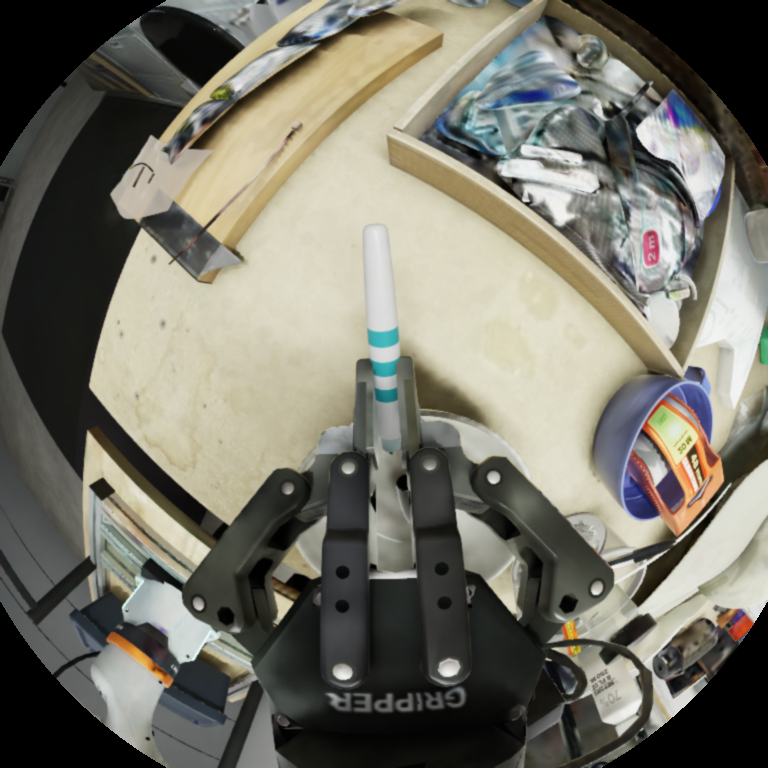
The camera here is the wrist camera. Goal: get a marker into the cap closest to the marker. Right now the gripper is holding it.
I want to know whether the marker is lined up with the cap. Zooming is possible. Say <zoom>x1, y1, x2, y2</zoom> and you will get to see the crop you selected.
<zoom>350, 400, 470, 520</zoom>
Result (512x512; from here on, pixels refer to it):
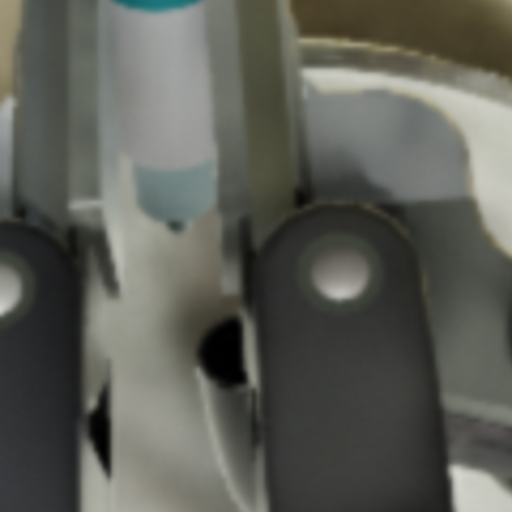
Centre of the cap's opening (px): x=241, y=350
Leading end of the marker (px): x=179, y=229
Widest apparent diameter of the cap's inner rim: 81 px
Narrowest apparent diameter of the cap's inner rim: 65 px
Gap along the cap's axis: 30.4 mm
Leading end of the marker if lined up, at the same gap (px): x=216, y=206
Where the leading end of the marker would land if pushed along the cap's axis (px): x=209, y=371
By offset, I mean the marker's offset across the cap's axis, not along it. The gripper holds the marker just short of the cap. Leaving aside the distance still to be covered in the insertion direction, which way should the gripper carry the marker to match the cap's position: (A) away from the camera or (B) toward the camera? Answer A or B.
A
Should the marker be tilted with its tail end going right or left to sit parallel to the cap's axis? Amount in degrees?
Left, 4.8 degrees
